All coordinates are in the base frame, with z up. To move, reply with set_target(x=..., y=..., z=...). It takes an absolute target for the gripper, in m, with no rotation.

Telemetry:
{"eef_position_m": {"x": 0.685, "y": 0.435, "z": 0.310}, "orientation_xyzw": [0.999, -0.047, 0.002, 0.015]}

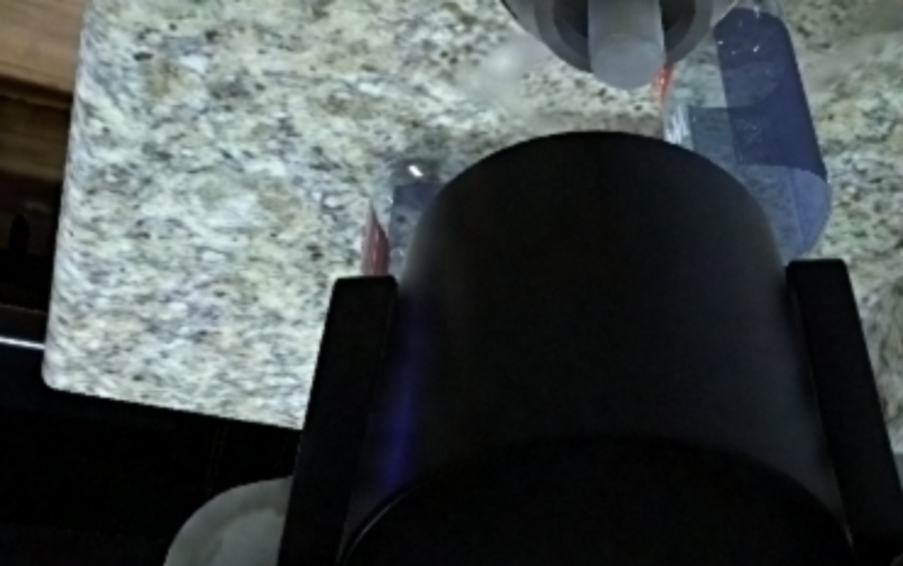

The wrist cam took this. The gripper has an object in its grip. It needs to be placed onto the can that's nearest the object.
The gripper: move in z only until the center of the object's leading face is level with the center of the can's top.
set_target(x=0.685, y=0.435, z=0.274)
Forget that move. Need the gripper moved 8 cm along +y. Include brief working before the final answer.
Now at {"x": 0.685, "y": 0.435, "z": 0.310}
Move by {"x": 0.000, "y": 0.080, "z": 0.000}
x: 0.685 + 0.000 = 0.685
y: 0.435 + 0.080 = 0.515
z: 0.310 + 0.000 = 0.310
So: set_target(x=0.685, y=0.515, z=0.310)
